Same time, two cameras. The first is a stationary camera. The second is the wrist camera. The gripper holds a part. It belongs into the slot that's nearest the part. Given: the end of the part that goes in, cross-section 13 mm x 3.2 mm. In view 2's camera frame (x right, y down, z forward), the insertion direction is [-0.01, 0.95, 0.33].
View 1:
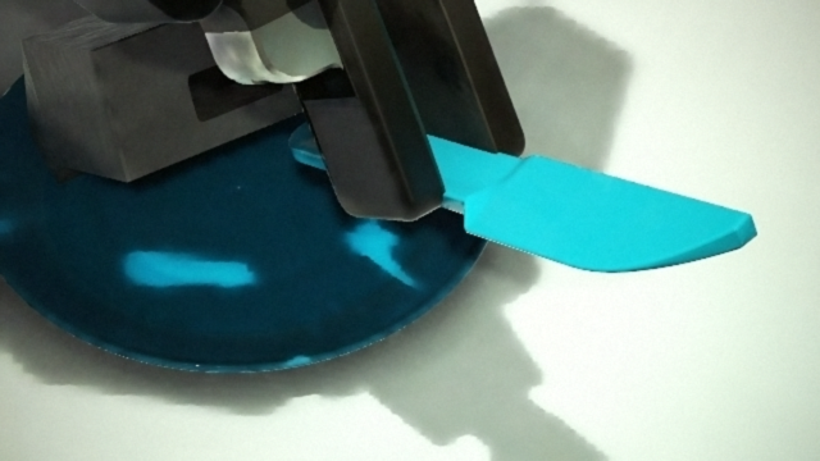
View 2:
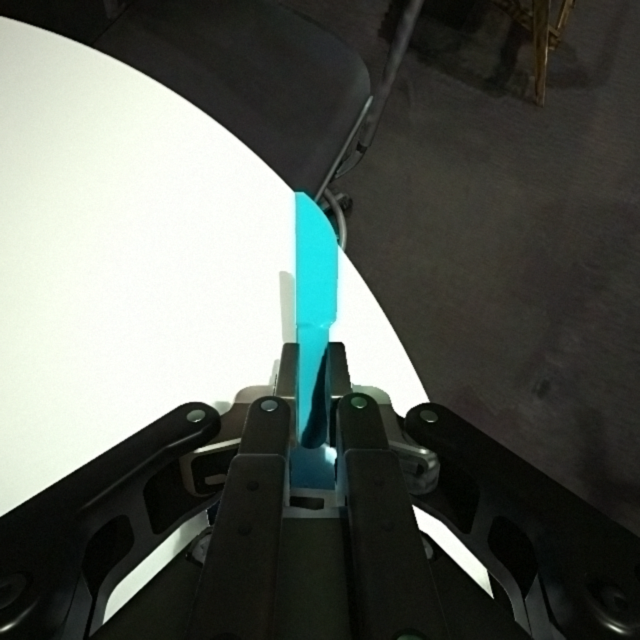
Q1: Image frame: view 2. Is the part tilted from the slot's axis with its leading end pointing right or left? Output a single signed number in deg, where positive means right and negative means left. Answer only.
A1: 0

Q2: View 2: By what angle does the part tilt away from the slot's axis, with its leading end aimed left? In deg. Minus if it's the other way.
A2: 0

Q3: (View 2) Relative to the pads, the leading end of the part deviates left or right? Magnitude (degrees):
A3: 1° right

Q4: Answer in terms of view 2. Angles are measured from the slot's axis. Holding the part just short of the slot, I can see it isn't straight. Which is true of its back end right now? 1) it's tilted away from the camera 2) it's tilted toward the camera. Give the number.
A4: 1

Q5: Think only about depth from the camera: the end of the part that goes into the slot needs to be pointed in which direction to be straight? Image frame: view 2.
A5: Away from the camera

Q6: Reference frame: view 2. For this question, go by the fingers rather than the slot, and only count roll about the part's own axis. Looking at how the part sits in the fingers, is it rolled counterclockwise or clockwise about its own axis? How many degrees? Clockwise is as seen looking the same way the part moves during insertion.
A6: 6° counterclockwise

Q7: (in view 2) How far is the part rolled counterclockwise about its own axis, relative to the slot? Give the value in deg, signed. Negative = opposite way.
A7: +11

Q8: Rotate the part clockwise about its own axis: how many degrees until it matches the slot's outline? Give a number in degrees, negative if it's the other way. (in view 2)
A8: +11

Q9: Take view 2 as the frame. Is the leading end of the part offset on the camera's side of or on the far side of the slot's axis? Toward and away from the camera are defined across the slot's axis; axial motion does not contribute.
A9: far side
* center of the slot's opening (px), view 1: (236,83)
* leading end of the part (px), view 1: (305,130)
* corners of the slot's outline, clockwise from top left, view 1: (185,76), (272,43), (284,90), (198,124)
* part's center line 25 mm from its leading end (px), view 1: (389,155)
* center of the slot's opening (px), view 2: (302,504)
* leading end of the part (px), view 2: (311,447)
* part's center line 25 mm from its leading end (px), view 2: (312,394)
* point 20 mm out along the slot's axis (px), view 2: (302,468)
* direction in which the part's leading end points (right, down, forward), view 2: [-0.01, 0.97, 0.26]
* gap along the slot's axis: 27.1 mm
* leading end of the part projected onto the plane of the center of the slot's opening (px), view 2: (311,496)
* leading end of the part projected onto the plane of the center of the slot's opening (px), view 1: (226,115)
